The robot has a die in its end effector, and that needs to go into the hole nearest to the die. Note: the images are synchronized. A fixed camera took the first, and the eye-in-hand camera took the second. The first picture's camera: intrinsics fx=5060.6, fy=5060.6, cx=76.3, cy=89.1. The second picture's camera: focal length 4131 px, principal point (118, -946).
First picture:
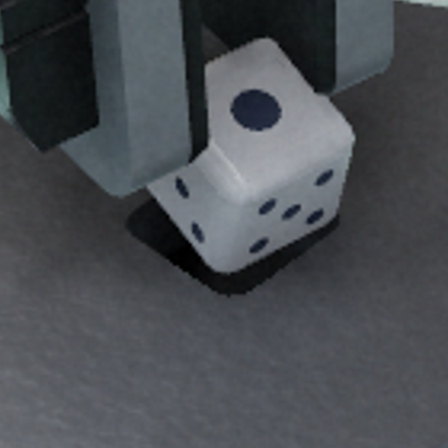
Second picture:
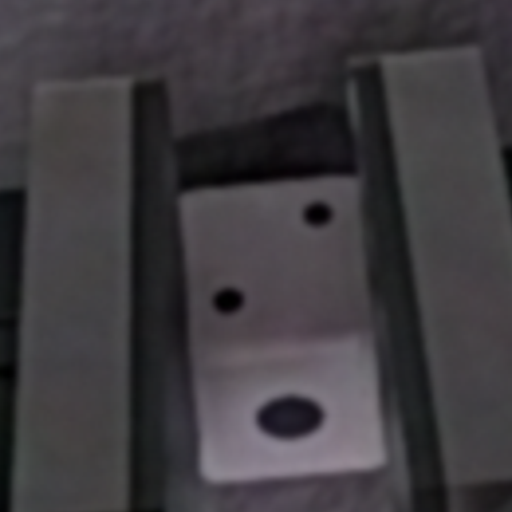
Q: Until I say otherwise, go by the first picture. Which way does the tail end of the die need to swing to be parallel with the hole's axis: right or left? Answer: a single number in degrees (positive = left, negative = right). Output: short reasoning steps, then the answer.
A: Leading end at (236, 199)
10 mm back along its center line: (253, 121)
If it were straight, that would be at (232, 98)
The difference has a component of 20.1 px right
At about 13.87 px/mm, that's 20.1 / 13.87 = 1.4 mm
Its tail end leans asin(1.4 / 10) = 8° that way, so its leading end points left
Answer: 8
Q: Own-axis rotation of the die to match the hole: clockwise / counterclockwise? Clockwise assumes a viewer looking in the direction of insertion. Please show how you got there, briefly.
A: Across its leading end, its midline runs from (173, 232) to (299, 167)
Matched to the hole, that would run from (181, 241) to (291, 158)
So it's rolled about 10° clockwise
Answer: Counterclockwise
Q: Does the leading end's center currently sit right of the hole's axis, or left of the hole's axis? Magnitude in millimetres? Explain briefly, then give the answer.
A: Leading end at (236, 199), hole at (232, 221)
Gap along the axis ≈ 2.1 mm
Pushed straight in, it lands at (237, 220)
Its miss has a component of 5.0 px right
Scale that way ≈ 13.55 px/mm
Offset = 5.0 / 13.55 = 0.4 mm
Answer: Right, 0.4 mm
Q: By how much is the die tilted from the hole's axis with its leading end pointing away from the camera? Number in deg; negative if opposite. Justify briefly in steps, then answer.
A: Leading end at (236, 199)
10 mm back along its center line: (253, 121)
If it were straight, that would be at (232, 98)
The difference has a component of 20.5 px towards the camera
At about 9.29 px/mm, that's 20.5 / 9.29 = 2.2 mm
Its tail end leans asin(2.2 / 10) = 13° that way, so its leading end points away from the camera
Answer: 13
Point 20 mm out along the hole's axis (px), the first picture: (223, 17)
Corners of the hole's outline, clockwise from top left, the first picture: (114, 224), (232, 141), (351, 218), (232, 304)
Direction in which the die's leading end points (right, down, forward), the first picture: [-0.10, 0.58, 0.81]
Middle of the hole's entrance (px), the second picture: (267, 216)
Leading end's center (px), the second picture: (275, 241)
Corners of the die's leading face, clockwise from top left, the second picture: (160, 182), (372, 160), (387, 299), (181, 320)
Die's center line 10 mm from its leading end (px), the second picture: (288, 394)
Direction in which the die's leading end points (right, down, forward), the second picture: [-0.04, -0.56, 0.83]
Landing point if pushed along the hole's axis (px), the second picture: (273, 218)
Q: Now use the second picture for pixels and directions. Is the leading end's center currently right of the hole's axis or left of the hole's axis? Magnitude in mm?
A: Right, 0.3 mm
